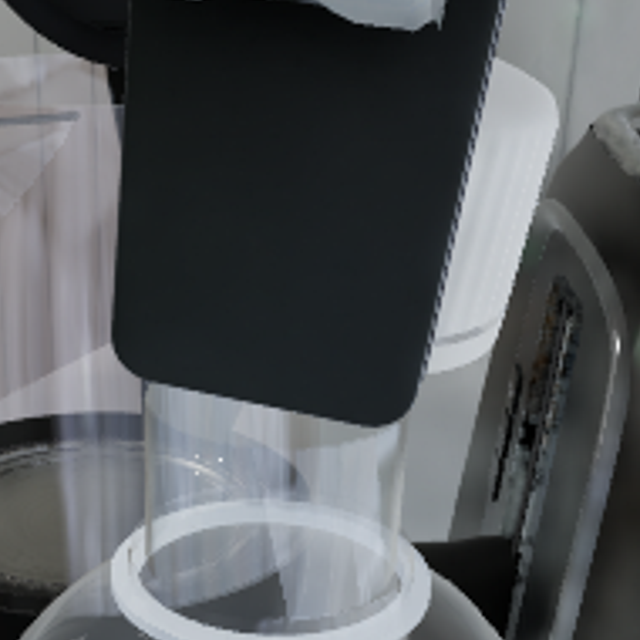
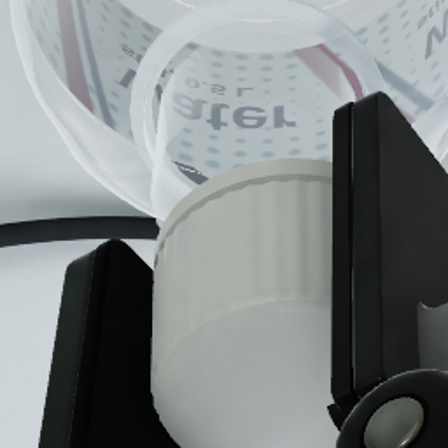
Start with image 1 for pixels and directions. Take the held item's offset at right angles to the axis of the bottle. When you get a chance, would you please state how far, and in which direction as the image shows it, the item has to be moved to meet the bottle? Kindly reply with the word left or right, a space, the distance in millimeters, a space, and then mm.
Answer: left 4.1 mm
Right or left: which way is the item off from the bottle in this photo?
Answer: It's off to the right.
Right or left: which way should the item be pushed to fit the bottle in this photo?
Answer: It should be pushed to the left.
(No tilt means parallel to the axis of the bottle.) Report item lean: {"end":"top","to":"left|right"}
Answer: {"end":"top","to":"right"}
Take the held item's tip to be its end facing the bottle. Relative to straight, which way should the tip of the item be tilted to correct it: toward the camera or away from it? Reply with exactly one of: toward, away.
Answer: toward
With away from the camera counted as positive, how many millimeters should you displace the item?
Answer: -0.8 mm
